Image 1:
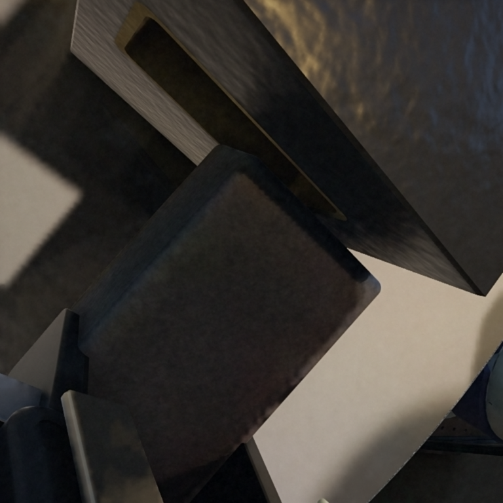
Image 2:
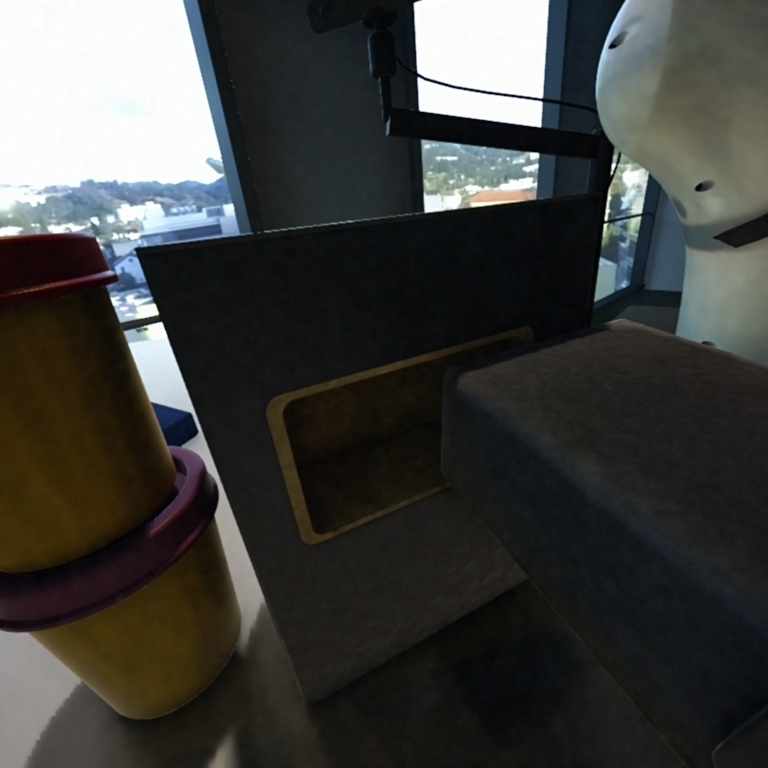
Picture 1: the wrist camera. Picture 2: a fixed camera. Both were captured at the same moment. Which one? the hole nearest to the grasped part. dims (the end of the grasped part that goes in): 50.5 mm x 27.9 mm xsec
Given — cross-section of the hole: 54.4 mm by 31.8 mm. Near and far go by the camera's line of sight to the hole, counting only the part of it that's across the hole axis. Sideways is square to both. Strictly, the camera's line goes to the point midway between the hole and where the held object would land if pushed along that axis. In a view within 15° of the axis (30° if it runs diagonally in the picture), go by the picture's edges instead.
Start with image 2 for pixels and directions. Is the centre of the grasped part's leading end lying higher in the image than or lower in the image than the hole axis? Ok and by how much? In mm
higher, 19.9 mm
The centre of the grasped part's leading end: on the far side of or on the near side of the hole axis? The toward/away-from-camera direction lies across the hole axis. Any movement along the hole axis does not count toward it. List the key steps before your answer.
Image 2: leading end at (529, 392), hole at (423, 432)
Image 1: leading end at (303, 213), hole at (229, 130)
Let g be the gap along the axis, d the offset away from image 2's camera, and s the offset downward in image 2
s ≈ -19.9 mm
In image 2 it looks 12.3 mm out along the axis: 0.67 g + 0.73 d + 0.14 s = 12.3
In image 1 it looks 3.3 mm out along the axis: 0.97 g + 0.22 d + 0.14 s = 3.3
Solving: g = 2.0 mm, d = 18.8 mm
So: far side
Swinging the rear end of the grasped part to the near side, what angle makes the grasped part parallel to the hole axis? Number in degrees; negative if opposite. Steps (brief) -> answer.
If it were straight, the grasped part would be seen about 52° from end-on
It's seen about 55° from end-on
Its rear end leans 55 - 52 = 3° to the far side, so its leading end points to the near side
So: 3
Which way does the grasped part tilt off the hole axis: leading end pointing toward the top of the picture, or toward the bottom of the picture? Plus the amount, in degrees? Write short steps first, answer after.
Leading end at (529, 392)
30 mm back along its center line: (662, 476)
If it were straight, that would be at (669, 458)
The difference has a component of 17.8 px toward the bottom of the picture
At about 6.18 px/mm, that's 17.8 / 6.18 = 2.9 mm
Its rear end leans asin(2.9 / 30) = 6° that way, so its leading end points toward the top of the picture
So: up, 6°
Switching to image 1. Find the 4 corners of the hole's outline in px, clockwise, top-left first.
(148, 12), (340, 214), (276, 198), (122, 49)
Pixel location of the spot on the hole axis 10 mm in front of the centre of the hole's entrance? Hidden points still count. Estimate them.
(202, 164)
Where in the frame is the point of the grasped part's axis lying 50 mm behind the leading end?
(172, 360)
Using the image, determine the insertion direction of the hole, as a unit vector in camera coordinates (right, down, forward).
[0.61, -0.79, 0.08]
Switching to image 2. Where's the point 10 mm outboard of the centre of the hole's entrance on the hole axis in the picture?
(450, 455)
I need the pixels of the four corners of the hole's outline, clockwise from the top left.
(279, 402), (525, 332), (519, 451), (314, 539)
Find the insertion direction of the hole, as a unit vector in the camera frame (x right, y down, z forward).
[-0.42, -0.34, 0.84]
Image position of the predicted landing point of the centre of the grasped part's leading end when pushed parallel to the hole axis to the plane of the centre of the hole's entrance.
(522, 389)
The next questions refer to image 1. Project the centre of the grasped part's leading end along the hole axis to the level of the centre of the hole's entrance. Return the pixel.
(308, 206)
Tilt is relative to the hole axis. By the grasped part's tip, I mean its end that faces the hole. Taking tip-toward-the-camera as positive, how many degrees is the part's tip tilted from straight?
6 degrees
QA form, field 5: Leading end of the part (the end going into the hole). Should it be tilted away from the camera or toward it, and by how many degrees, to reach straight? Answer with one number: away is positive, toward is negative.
6°
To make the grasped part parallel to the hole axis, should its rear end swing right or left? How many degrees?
right, 3°
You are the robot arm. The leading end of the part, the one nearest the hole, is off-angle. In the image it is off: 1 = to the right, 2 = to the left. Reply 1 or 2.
1
